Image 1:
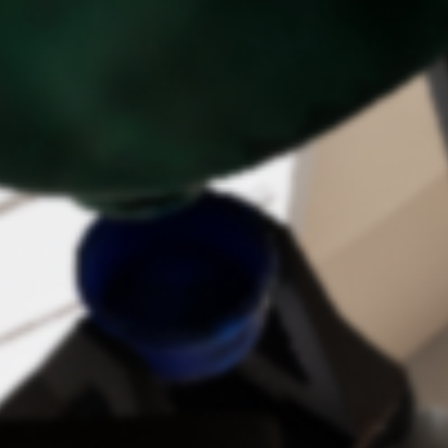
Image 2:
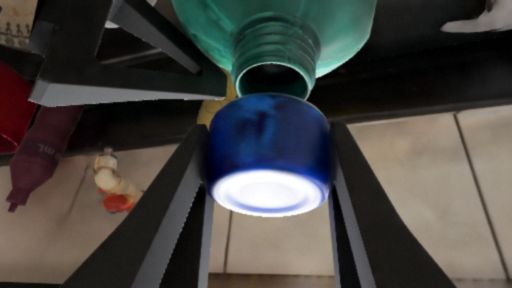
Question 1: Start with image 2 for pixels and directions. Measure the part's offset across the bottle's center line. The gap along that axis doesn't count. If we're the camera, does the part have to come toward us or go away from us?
away from us
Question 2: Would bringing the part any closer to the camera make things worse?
Yes
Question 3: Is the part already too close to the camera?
Yes
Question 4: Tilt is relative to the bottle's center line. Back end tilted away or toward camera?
toward
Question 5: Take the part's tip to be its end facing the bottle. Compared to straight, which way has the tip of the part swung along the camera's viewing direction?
Away from the camera
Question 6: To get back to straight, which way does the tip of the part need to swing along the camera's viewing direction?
Toward the camera
